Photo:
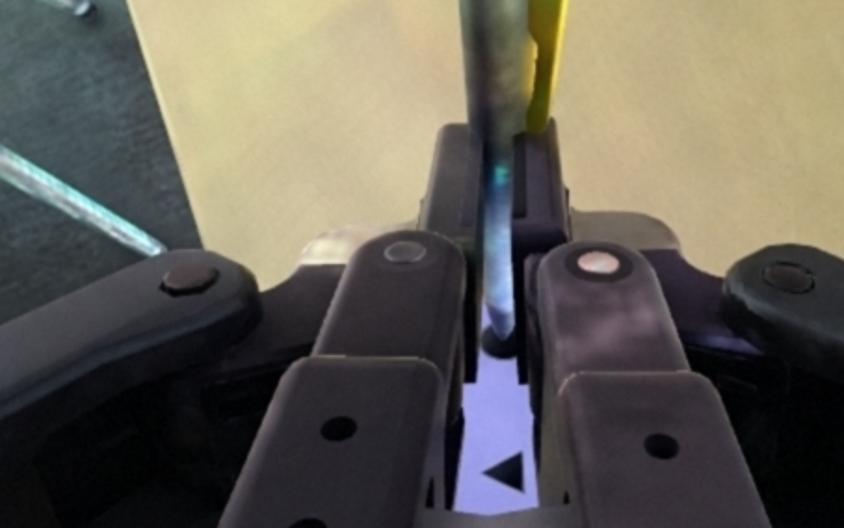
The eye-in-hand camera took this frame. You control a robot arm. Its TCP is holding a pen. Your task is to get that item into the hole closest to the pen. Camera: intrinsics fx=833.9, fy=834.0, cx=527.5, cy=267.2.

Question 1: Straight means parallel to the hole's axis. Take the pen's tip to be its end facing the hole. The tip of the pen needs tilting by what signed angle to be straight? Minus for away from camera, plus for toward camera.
+19°
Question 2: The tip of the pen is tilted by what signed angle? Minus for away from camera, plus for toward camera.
-19°
